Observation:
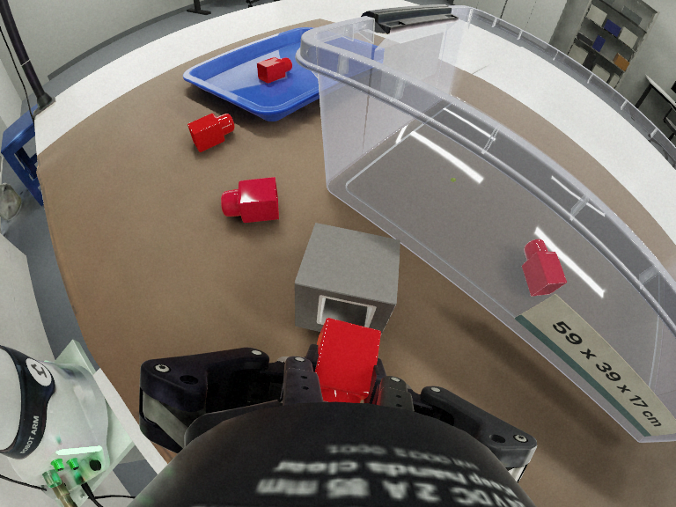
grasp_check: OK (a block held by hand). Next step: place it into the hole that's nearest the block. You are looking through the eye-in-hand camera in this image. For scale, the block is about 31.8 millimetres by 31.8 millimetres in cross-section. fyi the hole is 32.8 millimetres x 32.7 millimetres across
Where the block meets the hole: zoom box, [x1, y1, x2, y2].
[250, 230, 460, 440]
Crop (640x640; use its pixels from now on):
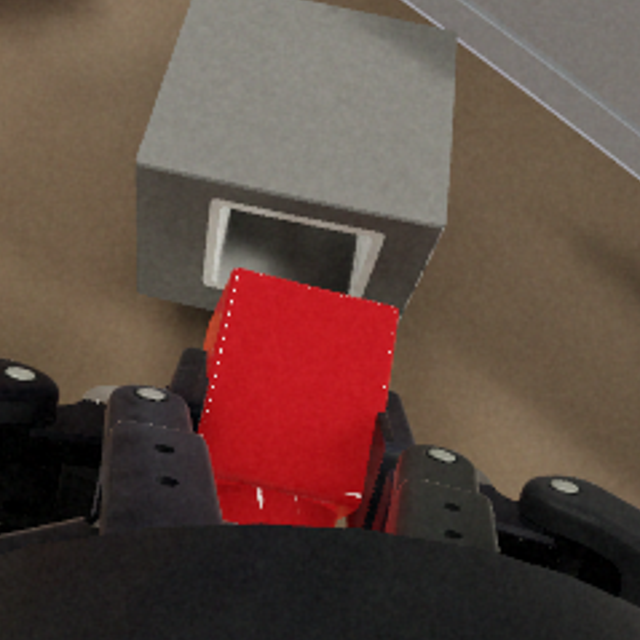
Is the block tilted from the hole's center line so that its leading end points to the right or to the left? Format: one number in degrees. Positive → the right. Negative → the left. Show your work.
Leading end at (298,317)
30 mm back along its center line: (270,462)
If it were straight, that would be at (271,458)
The difference has a component of 0.5 px to the left
At about 5.52 px/mm, that's 0.5 / 5.52 = 0.1 mm
Its back end leans asin(0.1 / 30) = 0° that way
Answer: 0
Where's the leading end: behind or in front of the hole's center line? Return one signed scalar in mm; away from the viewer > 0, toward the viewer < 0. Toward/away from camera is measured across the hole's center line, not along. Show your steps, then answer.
Leading end at (298,317), hole at (287,261)
Gap along the axis ≈ 21.9 mm
Pushed straight in, it lands at (315,226)
Its miss has a component of 39.6 px toward the viewer
Scale that way ≈ 2.48 px/mm
Offset = 39.6 / 2.48 = 16.0 mm
Answer: -16.0
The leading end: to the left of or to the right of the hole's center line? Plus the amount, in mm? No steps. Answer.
right, 4.4 mm
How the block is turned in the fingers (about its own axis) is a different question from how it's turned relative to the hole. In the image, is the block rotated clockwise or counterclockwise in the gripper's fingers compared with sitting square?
clockwise
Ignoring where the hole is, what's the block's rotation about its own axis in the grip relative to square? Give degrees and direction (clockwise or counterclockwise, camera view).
5° clockwise
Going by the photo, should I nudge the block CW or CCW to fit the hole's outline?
Nudge it 7° CCW.
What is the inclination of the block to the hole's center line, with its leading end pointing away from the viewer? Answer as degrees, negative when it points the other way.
-5
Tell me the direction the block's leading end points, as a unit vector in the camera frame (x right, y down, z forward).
[0.19, -0.77, 0.61]
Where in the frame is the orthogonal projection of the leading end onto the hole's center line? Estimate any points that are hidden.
(270,347)
